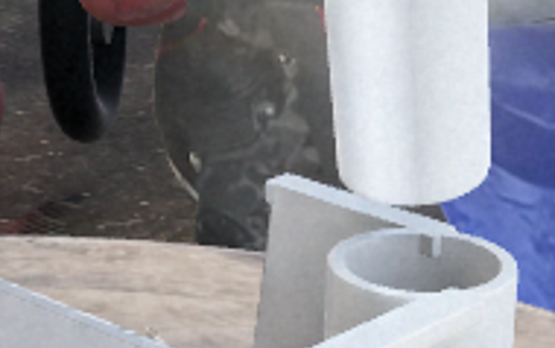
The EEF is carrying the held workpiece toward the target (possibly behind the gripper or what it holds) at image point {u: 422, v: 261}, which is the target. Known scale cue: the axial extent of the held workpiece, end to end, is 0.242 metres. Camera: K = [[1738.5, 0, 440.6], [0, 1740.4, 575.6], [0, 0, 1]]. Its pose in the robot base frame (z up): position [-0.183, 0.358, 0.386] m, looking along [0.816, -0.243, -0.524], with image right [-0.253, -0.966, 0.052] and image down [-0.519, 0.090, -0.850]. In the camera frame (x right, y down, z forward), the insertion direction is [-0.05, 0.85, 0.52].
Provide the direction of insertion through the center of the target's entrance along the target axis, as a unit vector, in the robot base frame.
[0.00, 0.00, -1.00]

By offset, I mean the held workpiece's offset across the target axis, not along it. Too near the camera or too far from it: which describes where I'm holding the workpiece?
Too far from it.

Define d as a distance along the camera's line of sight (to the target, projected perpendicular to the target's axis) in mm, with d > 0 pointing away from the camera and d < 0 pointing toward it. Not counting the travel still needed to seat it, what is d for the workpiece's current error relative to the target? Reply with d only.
1

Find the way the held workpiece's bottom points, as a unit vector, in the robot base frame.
[0.16, -0.13, -0.98]

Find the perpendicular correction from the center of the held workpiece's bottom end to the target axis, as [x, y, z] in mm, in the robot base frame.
[-1.7, -0.8, 0.0]

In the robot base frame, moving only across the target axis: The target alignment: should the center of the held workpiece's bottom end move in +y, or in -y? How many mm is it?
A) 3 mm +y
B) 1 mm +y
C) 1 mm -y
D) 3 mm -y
C

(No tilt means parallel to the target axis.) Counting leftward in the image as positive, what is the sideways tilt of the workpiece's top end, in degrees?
5°

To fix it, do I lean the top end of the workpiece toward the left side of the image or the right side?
Right side

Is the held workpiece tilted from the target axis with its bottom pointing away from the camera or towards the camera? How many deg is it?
Away, 11°

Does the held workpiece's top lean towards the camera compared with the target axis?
Yes

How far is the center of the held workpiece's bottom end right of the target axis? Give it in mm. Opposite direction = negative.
-1

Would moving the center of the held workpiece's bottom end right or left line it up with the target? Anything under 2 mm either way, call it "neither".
neither

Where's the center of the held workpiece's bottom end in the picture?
(414, 168)

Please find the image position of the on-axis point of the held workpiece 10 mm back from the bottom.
(409, 68)

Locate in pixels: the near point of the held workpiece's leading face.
(413, 207)

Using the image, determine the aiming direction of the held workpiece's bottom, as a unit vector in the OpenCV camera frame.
[0.03, 0.74, 0.67]

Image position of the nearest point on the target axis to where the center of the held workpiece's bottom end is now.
(427, 173)

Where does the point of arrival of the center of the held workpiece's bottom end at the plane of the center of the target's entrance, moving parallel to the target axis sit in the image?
(410, 254)
